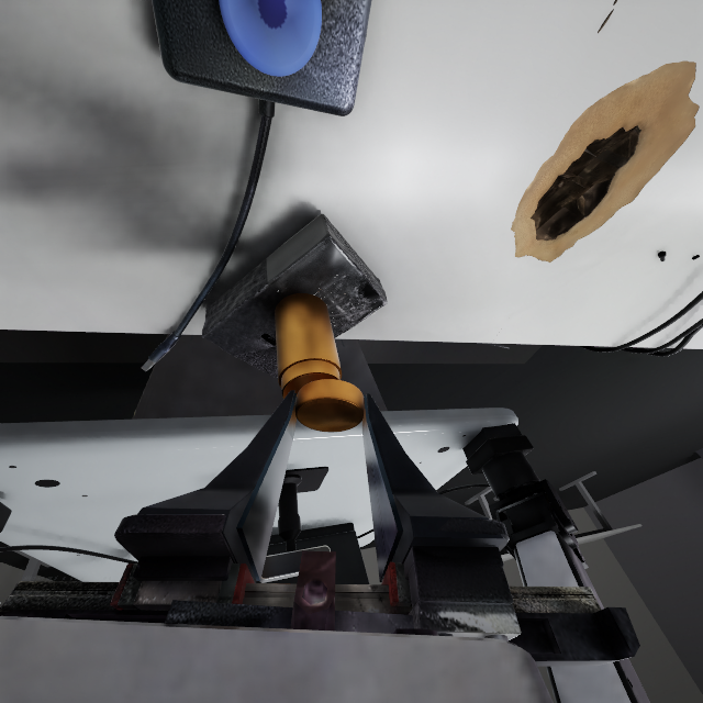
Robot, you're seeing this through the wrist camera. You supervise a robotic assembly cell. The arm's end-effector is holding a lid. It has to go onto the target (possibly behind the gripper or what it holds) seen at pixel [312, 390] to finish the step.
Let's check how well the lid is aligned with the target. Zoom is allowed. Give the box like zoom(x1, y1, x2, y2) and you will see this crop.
zoom(210, 310, 390, 490)
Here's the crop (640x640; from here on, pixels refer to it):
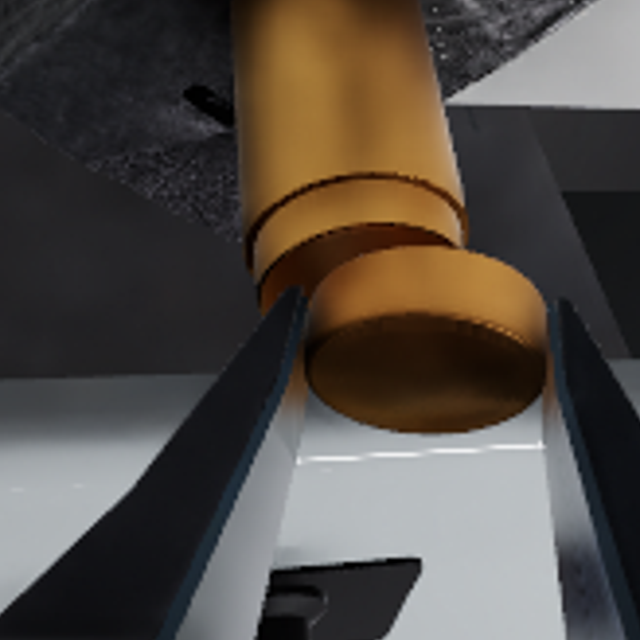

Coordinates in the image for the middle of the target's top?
[365, 288]

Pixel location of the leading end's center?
[429, 316]

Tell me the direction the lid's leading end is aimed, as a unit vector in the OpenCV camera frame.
[0.00, -0.74, 0.67]

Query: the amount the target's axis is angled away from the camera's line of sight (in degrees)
56 degrees

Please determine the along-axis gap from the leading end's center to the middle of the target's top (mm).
5.8 mm

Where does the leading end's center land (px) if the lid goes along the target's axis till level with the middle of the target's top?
[423, 282]

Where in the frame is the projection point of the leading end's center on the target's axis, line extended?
[369, 322]

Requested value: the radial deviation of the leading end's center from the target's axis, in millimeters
8.4 mm
